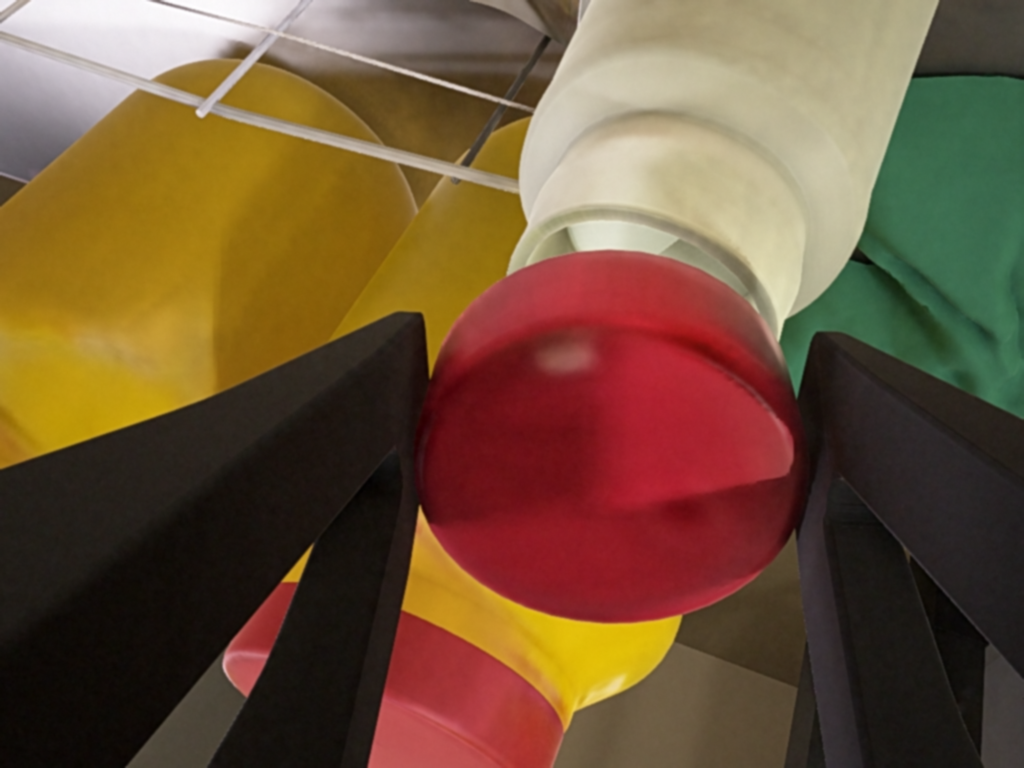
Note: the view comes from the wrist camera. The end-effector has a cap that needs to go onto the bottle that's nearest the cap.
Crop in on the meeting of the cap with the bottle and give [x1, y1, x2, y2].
[360, 178, 950, 768]
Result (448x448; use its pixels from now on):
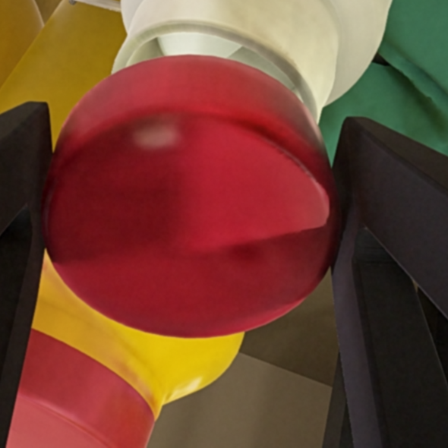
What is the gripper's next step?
Swing the cap's back end 11.7° to the left and 19.8° away from the viewer, pivoting on its leading end. Then guide it straight on.
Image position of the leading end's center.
(187, 177)
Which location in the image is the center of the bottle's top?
(207, 109)
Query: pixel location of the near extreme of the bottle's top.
(238, 30)
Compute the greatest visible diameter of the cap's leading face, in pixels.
273 px
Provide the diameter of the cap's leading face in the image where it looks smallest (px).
222 px
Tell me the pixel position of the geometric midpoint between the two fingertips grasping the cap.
(190, 150)
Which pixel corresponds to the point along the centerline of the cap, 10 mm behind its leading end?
(186, 221)
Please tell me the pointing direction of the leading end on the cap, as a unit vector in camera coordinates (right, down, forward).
[0.10, -0.55, 0.83]
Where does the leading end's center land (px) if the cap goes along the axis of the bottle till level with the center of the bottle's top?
(213, 111)
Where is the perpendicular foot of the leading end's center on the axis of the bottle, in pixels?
(181, 174)
